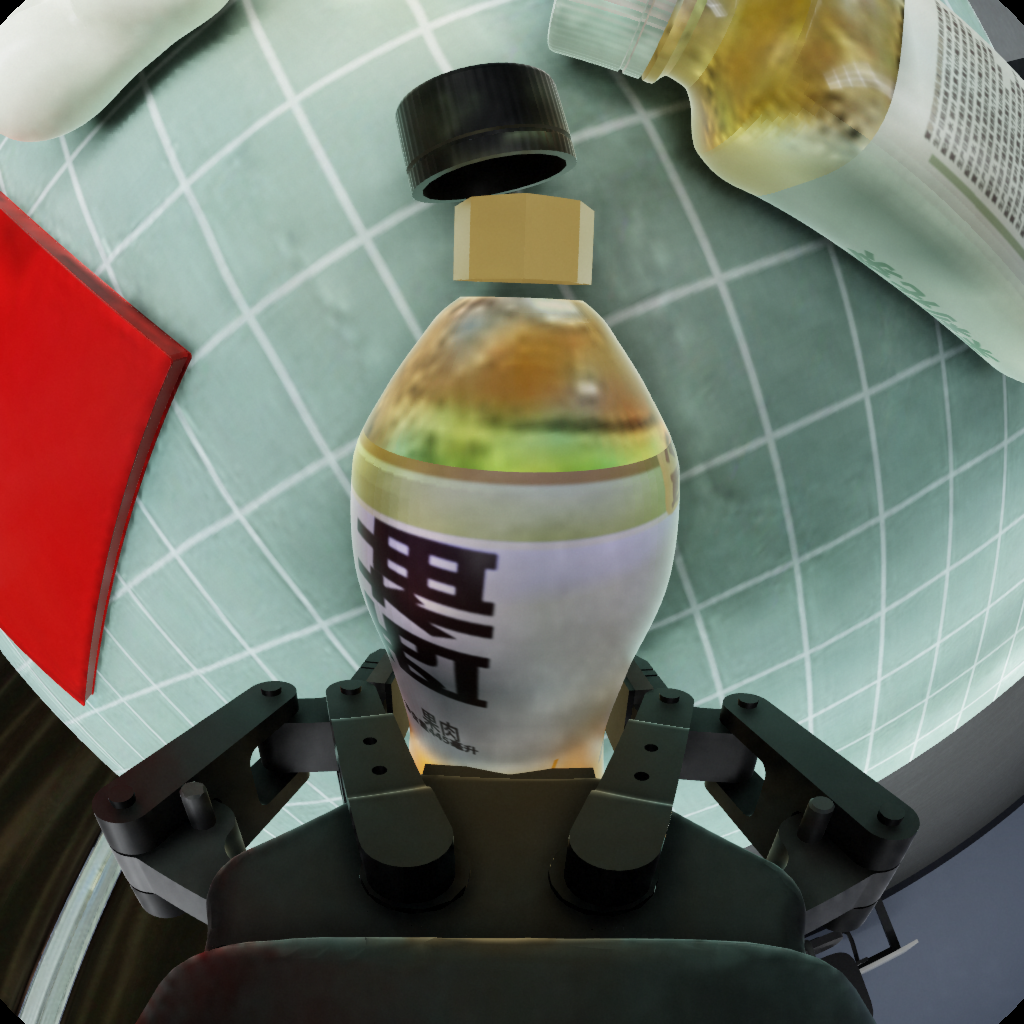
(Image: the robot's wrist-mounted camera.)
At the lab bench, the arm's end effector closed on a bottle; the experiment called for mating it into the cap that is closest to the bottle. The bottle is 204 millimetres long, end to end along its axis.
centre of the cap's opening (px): (494, 178)
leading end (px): (524, 206)
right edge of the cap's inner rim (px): (566, 164)
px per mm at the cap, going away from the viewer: 1.3
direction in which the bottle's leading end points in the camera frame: [0.03, -0.90, -0.43]
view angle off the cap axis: 75 deg
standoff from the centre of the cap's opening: 7 mm
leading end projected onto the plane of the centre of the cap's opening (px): (516, 173)
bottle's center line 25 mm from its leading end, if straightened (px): (553, 333)
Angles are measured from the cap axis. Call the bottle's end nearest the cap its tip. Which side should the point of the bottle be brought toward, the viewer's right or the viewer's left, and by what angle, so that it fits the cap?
The viewer's left, 14°
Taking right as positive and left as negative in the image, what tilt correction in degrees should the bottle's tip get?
-14°
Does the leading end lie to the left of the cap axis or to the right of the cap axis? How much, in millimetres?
right, 4 mm
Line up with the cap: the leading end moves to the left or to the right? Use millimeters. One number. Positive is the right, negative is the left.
-4
